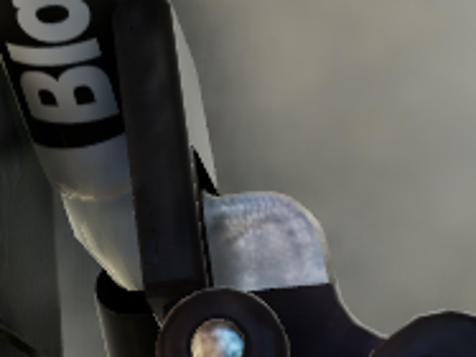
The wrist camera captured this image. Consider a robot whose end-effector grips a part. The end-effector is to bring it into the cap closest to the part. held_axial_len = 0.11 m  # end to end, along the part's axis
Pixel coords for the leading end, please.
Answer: [142, 269]
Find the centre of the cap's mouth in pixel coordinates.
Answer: [147, 278]
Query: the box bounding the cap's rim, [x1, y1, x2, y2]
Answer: [96, 244, 198, 315]
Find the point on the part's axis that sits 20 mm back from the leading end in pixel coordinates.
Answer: [105, 154]
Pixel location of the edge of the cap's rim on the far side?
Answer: [138, 247]
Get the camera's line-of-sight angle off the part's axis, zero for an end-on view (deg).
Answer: 50
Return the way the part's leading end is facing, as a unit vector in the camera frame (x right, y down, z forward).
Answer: [0.26, 0.85, 0.45]
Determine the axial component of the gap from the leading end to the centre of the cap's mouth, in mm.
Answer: 1.8
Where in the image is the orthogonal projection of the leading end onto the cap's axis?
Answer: [144, 268]
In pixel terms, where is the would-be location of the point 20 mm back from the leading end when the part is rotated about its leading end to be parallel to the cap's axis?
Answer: [108, 149]
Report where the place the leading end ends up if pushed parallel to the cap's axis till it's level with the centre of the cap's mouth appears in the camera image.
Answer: [145, 279]
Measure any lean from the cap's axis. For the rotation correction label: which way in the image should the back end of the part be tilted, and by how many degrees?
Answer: Right, 2°
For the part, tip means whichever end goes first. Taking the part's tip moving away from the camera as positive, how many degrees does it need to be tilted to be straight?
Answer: -3°
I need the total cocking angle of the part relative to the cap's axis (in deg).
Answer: 3
